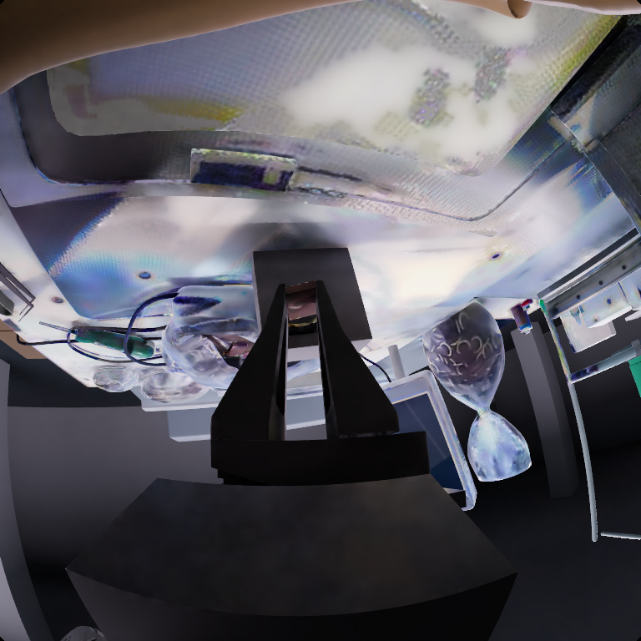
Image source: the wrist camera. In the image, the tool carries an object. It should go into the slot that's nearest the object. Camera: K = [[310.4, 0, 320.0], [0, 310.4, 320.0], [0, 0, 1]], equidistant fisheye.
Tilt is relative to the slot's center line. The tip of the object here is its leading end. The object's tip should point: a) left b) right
a
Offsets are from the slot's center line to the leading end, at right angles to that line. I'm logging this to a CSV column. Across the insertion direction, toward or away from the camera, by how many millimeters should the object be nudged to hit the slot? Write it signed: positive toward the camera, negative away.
4.1
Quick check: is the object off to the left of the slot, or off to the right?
It's off to the right.
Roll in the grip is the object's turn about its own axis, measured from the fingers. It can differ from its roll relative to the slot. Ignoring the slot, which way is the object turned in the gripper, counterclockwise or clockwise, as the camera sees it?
It's turned counterclockwise in the gripper.
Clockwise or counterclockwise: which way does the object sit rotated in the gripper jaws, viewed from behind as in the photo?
Counterclockwise
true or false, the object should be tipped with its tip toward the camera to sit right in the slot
true
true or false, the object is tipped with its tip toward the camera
false
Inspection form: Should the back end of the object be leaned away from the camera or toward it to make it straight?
The back end should be leaned 4° away from the camera.
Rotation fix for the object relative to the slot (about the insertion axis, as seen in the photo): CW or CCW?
CW
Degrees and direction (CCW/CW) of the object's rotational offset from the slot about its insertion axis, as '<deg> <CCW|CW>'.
4 CCW
